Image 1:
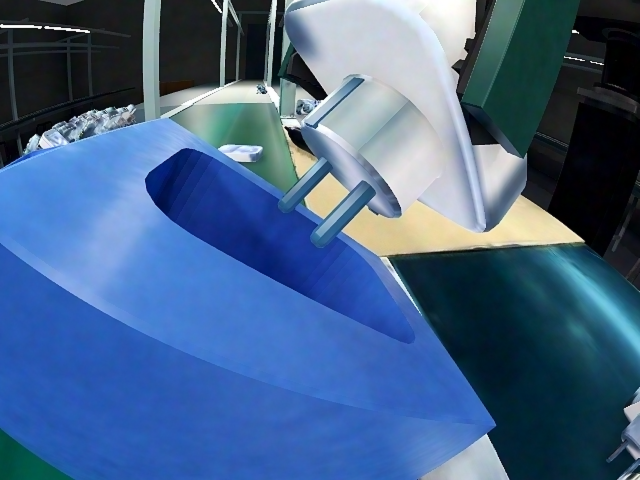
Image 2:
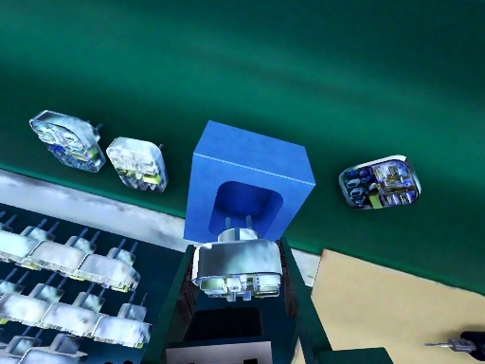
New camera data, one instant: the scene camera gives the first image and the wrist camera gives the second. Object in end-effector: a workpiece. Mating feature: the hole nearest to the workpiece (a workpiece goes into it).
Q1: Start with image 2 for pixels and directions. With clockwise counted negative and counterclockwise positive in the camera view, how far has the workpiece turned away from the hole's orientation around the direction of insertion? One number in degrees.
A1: +19°
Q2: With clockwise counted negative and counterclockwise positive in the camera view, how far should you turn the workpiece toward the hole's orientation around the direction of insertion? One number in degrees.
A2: -19°
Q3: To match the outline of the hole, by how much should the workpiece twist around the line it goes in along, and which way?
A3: Clockwise, 19°.
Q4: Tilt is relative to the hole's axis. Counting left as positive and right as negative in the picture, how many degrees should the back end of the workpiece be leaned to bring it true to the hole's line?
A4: 8°
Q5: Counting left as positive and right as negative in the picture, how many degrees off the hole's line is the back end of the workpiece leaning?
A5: -8°
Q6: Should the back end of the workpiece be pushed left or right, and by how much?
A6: Left, 8°
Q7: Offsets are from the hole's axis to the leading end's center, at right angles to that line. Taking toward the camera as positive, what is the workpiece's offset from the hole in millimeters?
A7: 4.8 mm
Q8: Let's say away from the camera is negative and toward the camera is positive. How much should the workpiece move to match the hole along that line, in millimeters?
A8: -4.8 mm
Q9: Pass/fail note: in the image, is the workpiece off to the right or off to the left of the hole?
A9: Off to the left
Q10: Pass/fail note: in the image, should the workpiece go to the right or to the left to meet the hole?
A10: To the right
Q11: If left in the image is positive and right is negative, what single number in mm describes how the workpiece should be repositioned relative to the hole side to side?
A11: -4.2 mm
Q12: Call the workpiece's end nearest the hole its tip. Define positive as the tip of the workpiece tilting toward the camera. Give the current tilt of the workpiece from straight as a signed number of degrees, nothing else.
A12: 12
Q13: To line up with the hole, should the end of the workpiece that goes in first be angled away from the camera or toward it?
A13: away
